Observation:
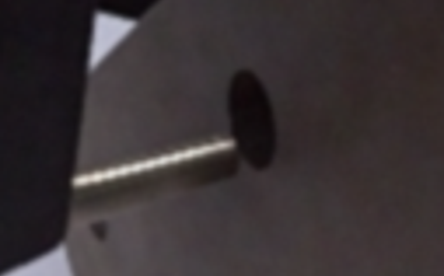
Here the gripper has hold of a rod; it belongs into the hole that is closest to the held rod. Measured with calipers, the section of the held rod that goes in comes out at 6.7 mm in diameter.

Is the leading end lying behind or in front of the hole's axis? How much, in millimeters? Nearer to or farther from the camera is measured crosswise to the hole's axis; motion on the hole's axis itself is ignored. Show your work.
Leading end at [231, 153], hole at [251, 120]
Gap along the axis ≈ 2.3 mm
Pushed straight in, it lands at [250, 147]
Its miss has a component of 6.8 px away from the viewer
Scale that way ≈ 3.9 px/mm
Offset = 6.8 / 3.9 = 1.7 mm
Final answer: 1.7 mm behind
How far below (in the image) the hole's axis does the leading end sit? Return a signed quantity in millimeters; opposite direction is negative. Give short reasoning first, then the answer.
Leading end at [231, 153], hole at [251, 120]
Gap along the axis ≈ 2.3 mm
Pushed straight in, it lands at [250, 147]
Its miss has a component of 26.0 px toward the bottom of the picture
Scale that way ≈ 9.13 px/mm
Offset = 26.0 / 9.13 = 2.8 mm
Final answer: 2.8
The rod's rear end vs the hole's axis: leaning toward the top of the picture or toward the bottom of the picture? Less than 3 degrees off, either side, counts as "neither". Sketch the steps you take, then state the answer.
Leading end at [231, 153]
10 mm back along its center line: [146, 177]
If it were straight, that would be at [147, 178]
The difference has a component of 0.5 px toward the top of the picture
At about 9.07 px/mm, that's 0.5 / 9.07 = 0.1 mm
Its rear end leans asin(0.1 / 10) = 1° that way, so its leading end points toward the bottom of the picture
Final answer: neither
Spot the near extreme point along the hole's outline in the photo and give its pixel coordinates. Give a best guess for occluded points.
[273, 113]
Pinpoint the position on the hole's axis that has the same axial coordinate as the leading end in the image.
[231, 126]
